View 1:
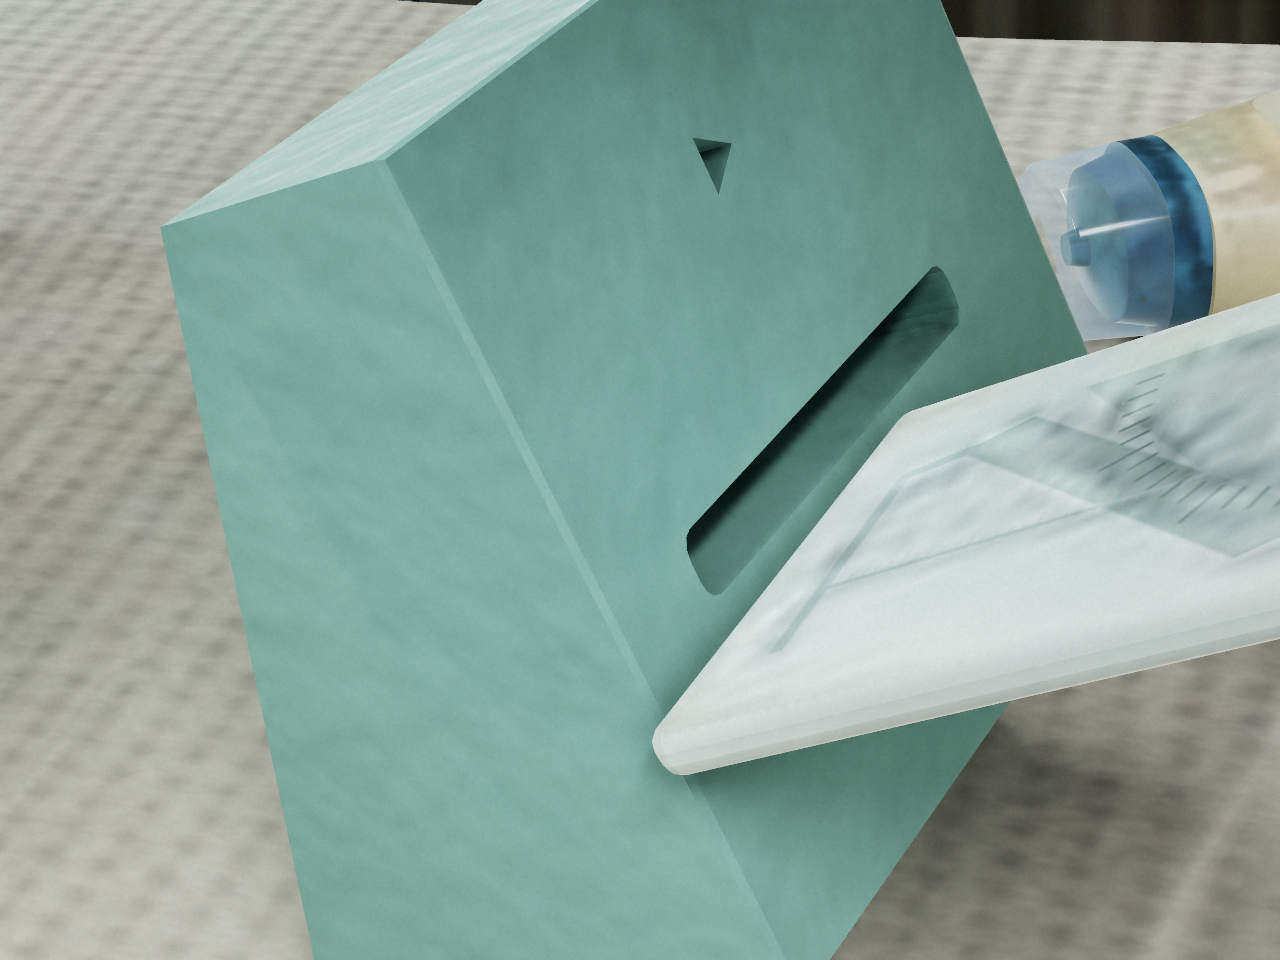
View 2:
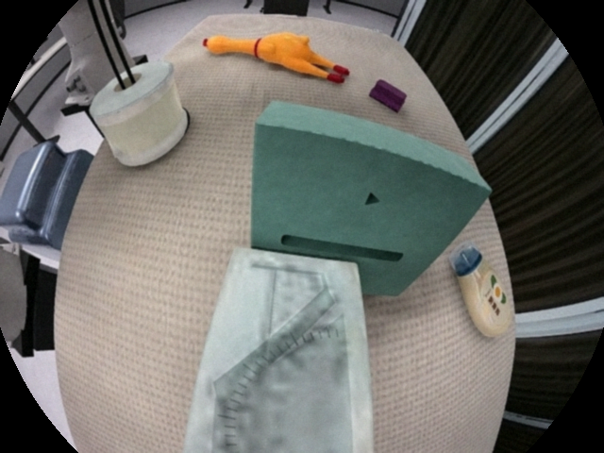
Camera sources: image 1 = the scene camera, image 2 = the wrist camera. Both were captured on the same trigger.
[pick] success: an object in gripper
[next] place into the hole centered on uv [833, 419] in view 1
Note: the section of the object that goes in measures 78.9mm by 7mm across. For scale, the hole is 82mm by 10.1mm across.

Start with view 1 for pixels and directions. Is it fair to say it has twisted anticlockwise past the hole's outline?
Yes

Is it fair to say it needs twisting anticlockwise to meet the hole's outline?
No

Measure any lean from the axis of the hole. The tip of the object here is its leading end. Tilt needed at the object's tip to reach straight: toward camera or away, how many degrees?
Toward, 3.2°

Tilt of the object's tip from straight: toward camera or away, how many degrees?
Away, 3.2°

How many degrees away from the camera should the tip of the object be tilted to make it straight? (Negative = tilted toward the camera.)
-3.2°

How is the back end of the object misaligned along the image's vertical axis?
Tilted up

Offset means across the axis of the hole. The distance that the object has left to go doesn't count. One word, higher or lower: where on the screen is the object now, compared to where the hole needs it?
lower

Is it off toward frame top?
No

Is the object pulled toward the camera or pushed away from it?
pulled

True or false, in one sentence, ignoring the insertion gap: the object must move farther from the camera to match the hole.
True, it must move farther from the camera.
